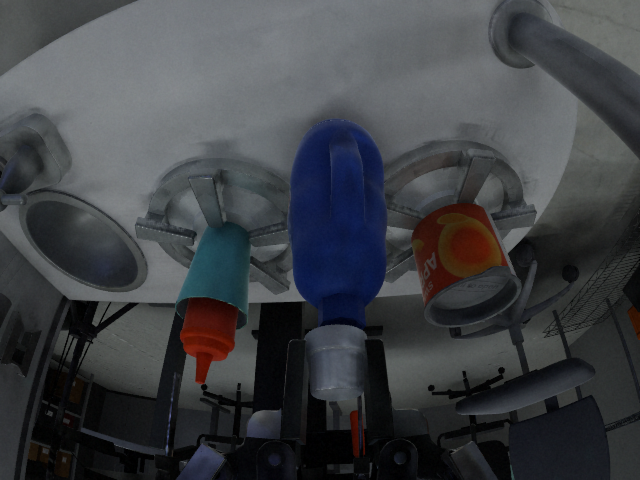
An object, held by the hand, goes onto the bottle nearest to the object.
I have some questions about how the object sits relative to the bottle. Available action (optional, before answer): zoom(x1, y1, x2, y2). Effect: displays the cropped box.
zoom(250, 280, 390, 420)
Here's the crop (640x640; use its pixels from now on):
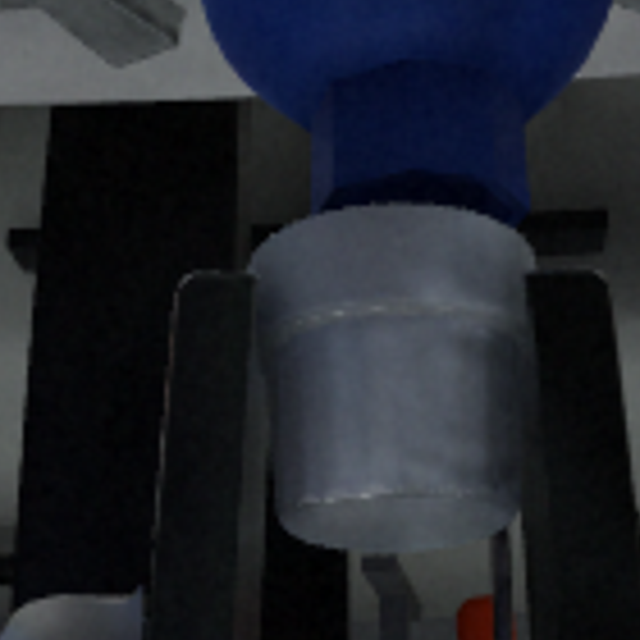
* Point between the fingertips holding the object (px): (393, 322)
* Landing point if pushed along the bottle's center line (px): (389, 208)
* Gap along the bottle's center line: 5.6 mm
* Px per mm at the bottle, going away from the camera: 4.6
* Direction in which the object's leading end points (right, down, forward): [0.00, -0.73, 0.69]
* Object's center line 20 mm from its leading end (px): (396, 485)
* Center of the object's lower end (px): (391, 266)

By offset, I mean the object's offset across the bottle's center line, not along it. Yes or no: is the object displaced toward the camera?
Yes

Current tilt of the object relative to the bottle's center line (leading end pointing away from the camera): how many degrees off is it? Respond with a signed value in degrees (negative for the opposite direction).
+3

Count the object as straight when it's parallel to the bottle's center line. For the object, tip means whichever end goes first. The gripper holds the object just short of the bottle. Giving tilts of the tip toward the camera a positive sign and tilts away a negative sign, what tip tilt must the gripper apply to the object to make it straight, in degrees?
+3°
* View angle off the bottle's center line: 65°
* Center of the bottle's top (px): (420, 219)
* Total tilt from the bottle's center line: 3°
